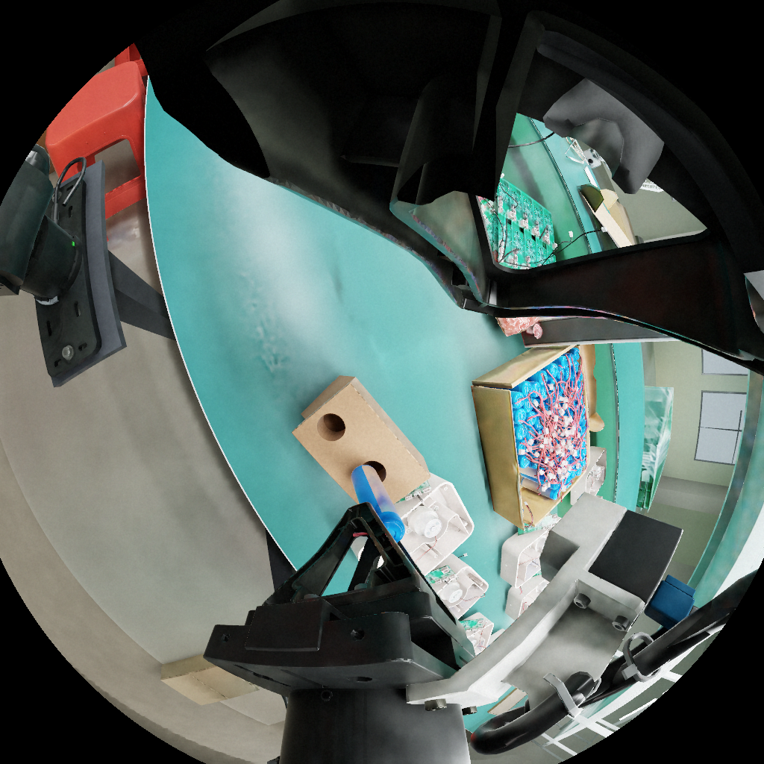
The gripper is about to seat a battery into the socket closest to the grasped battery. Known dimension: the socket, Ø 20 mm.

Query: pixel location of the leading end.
(363, 475)
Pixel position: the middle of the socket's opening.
(372, 473)
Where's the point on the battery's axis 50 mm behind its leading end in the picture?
(381, 517)
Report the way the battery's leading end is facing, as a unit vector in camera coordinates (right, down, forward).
[-0.25, -0.18, 0.95]
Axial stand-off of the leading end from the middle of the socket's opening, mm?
5 mm
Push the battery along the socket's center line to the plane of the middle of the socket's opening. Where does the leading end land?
(363, 472)
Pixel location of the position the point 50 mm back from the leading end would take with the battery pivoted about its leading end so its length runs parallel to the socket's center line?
(358, 513)
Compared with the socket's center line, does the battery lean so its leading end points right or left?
Left
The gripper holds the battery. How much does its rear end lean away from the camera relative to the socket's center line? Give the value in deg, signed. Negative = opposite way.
3
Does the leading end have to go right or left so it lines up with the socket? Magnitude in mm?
Right, 6 mm
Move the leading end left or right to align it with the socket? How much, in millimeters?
Right, 6 mm
